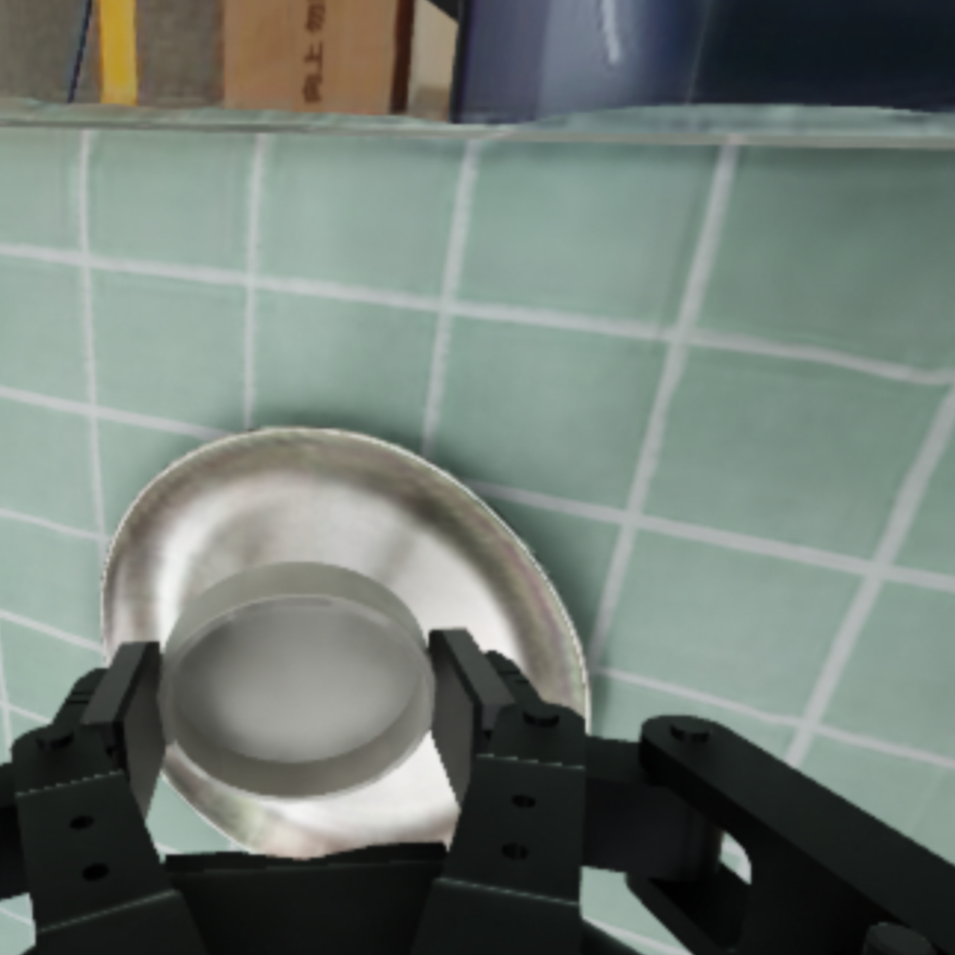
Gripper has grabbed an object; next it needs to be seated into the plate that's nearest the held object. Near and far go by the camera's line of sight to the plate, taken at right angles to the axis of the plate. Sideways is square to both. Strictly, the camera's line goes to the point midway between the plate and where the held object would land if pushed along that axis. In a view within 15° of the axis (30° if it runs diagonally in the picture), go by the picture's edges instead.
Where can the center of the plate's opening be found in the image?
(314, 680)
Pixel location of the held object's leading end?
(295, 670)
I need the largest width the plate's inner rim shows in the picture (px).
511
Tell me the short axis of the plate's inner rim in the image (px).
404
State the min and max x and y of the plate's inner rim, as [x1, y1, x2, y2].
[105, 434, 578, 882]
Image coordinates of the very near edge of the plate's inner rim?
(475, 497)
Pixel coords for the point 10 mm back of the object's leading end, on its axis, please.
(297, 705)
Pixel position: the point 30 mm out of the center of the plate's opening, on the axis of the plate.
(264, 741)
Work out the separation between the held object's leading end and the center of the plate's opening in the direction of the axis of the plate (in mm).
43.0
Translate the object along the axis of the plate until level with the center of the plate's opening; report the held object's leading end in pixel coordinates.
(369, 589)
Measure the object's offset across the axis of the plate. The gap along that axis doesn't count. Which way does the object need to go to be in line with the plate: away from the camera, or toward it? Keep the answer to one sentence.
It needs to go away from the camera.
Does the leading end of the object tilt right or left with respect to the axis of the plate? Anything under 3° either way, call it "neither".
left
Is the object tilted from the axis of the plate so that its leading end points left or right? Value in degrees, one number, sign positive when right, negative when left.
-28
